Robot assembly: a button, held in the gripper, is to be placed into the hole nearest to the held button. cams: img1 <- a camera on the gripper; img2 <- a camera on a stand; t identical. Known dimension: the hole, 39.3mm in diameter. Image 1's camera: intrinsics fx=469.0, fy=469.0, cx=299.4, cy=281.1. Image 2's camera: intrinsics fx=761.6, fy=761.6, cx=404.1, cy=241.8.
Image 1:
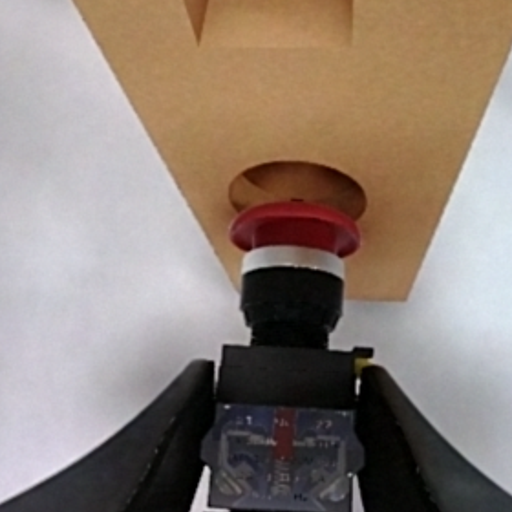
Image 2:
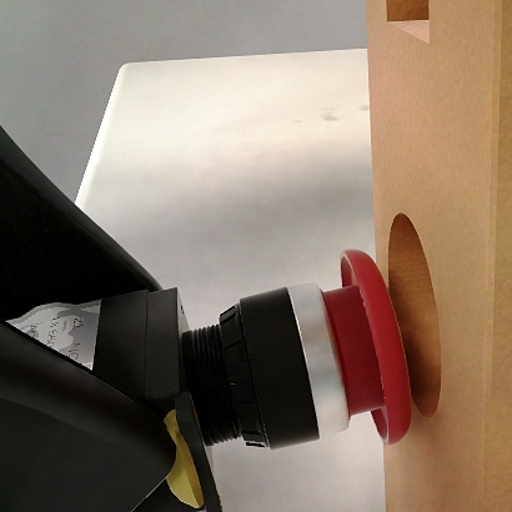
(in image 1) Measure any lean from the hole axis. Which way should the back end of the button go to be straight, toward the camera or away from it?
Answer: Toward the camera, by 5°.
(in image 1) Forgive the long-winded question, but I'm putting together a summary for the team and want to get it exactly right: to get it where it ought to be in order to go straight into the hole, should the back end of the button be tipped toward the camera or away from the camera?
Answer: Toward
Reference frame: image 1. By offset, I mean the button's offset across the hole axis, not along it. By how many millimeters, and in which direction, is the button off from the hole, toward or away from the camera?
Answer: 5.2 mm away from the camera
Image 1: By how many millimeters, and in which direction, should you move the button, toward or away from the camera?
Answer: 5.2 mm toward the camera
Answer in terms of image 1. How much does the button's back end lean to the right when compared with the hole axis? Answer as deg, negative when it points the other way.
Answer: 1
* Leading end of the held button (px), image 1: (296, 223)
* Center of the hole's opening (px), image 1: (297, 202)
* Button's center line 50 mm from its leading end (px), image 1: (285, 400)
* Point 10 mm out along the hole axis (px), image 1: (294, 233)
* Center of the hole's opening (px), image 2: (411, 314)
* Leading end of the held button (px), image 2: (391, 339)
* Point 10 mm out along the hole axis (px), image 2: (360, 321)
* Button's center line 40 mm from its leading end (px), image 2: (183, 389)
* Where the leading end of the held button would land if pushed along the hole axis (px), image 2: (411, 336)
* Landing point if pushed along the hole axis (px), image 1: (297, 211)
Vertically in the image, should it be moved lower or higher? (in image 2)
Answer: Higher
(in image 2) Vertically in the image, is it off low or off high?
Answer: Low
